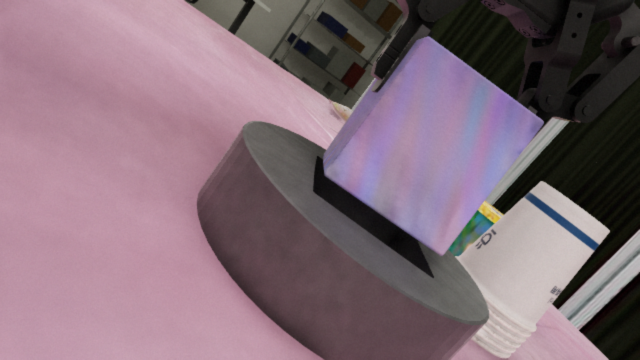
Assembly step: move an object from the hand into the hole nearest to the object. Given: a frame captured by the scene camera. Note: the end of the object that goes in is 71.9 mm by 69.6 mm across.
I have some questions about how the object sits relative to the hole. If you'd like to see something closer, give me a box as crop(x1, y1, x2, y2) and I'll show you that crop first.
crop(240, 10, 590, 360)
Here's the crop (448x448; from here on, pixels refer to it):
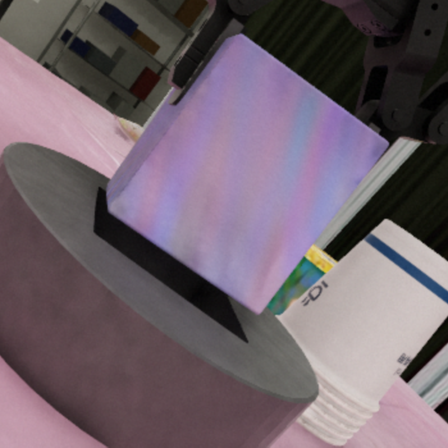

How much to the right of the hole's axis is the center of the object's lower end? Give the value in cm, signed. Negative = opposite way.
-0.08

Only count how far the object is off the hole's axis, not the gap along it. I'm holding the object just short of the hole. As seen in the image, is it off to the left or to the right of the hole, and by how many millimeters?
To the left, 0.8 mm

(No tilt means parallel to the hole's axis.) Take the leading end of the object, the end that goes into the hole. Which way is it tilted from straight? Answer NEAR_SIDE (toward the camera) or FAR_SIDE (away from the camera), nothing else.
NEAR_SIDE

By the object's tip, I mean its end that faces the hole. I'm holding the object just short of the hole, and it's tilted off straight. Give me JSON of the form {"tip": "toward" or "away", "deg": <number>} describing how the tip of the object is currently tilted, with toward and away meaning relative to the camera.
{"tip": "toward", "deg": 4}

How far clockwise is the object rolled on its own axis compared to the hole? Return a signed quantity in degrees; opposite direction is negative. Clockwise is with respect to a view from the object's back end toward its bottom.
2
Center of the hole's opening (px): (164, 255)
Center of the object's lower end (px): (172, 242)
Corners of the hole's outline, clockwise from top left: (98, 186), (219, 273), (249, 344), (88, 230)
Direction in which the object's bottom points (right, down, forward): [-0.57, 0.81, 0.15]
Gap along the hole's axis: 0.64 cm
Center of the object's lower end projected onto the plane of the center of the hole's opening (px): (163, 254)
